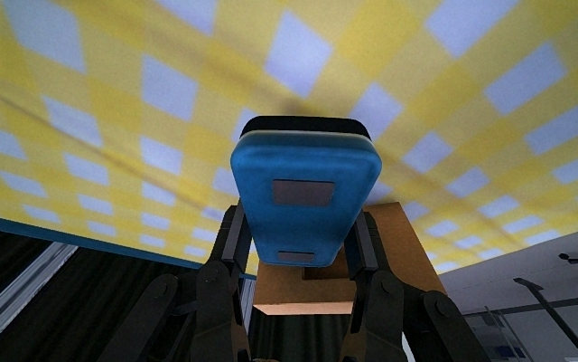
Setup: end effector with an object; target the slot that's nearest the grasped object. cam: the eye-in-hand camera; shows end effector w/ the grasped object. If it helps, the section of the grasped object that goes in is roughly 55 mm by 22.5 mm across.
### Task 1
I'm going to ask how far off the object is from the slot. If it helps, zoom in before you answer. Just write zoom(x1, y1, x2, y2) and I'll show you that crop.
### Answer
zoom(120, 0, 480, 360)
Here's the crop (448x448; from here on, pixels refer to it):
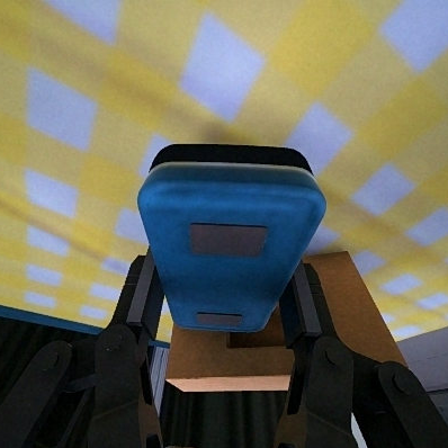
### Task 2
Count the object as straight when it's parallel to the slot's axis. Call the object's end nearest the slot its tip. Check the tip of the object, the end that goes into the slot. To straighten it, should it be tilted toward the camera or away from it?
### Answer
Toward the camera
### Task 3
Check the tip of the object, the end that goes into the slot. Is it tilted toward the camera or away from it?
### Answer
Away from it
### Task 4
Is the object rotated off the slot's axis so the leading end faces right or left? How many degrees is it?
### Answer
left, 13°
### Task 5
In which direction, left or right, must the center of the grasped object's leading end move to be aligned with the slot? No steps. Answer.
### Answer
right
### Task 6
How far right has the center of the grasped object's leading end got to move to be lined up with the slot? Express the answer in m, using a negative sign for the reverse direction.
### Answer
0.0291
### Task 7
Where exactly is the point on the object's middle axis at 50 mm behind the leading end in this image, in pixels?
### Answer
(222,274)
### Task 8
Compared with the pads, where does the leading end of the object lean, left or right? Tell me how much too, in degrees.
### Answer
0°
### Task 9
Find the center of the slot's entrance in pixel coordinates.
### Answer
(269,325)
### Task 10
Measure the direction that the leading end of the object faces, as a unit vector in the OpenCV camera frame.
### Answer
[-0.01, 0.68, 0.73]
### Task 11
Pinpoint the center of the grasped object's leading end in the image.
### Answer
(218,313)
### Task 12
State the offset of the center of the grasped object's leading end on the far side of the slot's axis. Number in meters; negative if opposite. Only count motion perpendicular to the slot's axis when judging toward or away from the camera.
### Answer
0.0147
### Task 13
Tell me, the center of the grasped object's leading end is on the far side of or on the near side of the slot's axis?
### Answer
far side
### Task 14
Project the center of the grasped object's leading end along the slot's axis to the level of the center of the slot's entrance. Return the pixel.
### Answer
(220,318)
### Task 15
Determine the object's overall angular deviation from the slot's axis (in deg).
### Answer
15°
